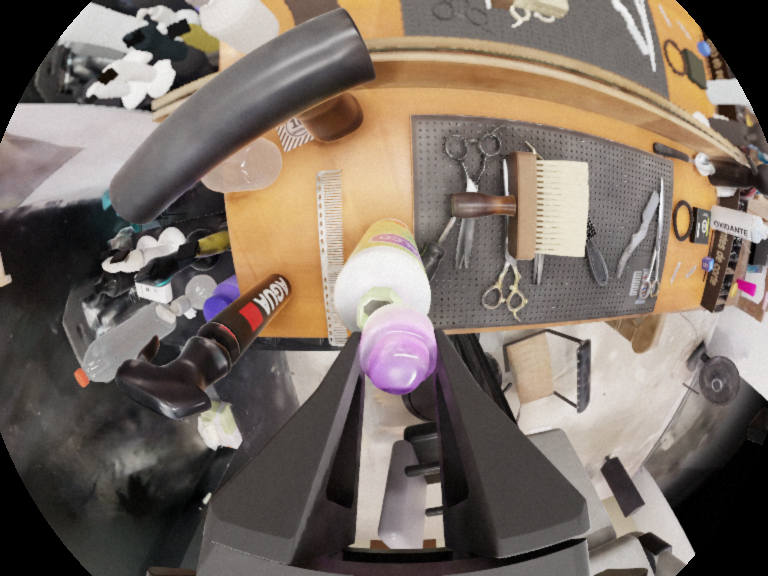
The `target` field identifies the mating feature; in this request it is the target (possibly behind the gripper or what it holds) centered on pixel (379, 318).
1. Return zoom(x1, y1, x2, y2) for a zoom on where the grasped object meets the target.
zoom(340, 240, 490, 390)
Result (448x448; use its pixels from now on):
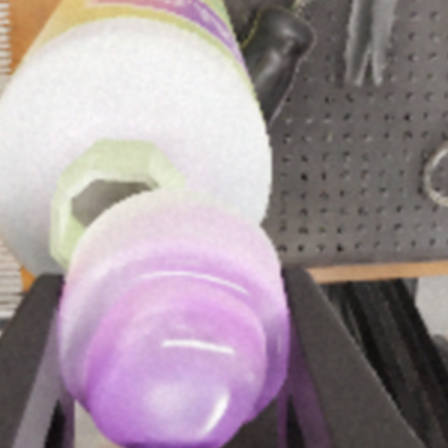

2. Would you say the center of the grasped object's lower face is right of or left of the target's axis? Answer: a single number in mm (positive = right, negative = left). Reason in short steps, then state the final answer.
Leading end at (174, 281), target at (117, 234)
Gap along the axis ≈ 20.3 mm
Pushed straight on, it lands at (174, 216)
Its miss has a component of 55.6 px right
Scale that way ≈ 6.53 px/mm
Offset = 55.6 / 6.53 = 8.5 mm
So: +8.5

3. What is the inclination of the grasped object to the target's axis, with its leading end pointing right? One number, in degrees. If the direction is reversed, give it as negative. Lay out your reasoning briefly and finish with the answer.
Leading end at (174, 281)
20 mm back along its center line: (172, 368)
If it were straight, that would be at (175, 370)
The difference has a component of 3.2 px left
At about 9.09 px/mm, that's 3.2 / 9.09 = 0.4 mm
Its rear end leans asin(0.4 / 20) = 1° that way, so its leading end points right
So: +1

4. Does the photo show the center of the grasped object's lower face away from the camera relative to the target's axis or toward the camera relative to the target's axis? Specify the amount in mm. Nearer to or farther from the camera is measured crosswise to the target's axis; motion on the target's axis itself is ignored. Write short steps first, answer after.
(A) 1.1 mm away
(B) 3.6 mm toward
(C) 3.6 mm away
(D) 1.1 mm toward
Leading end at (174, 281), target at (117, 234)
Gap along the axis ≈ 20.3 mm
Pushed straight on, it lands at (174, 216)
Its miss has a component of 21.3 px toward the camera
Scale that way ≈ 5.88 px/mm
Offset = 21.3 / 5.88 = 3.6 mm
So: B
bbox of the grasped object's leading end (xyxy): [70, 184, 279, 368]
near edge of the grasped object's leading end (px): (182, 184)
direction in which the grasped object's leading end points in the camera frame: [0.06, -0.33, 0.94]
